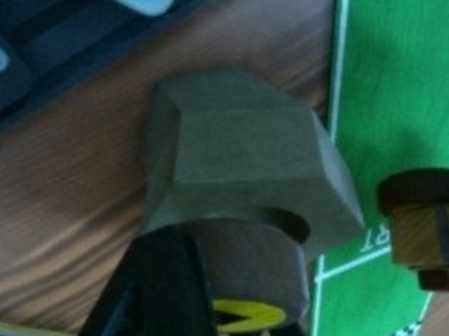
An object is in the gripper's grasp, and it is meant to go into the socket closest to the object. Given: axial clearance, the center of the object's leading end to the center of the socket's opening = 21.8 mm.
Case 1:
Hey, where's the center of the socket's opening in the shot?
[250, 236]
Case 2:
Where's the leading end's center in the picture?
[219, 252]
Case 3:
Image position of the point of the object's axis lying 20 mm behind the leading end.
[219, 318]
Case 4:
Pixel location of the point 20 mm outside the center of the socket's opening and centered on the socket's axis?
[252, 280]
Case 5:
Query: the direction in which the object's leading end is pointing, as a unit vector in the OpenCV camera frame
[-0.01, -0.82, 0.58]
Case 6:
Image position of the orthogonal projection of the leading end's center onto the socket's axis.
[252, 284]
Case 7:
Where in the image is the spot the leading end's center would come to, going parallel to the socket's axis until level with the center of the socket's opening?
[220, 195]
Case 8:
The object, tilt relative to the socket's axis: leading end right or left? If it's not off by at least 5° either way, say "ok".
ok
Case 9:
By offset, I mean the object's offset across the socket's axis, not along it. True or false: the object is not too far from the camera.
True
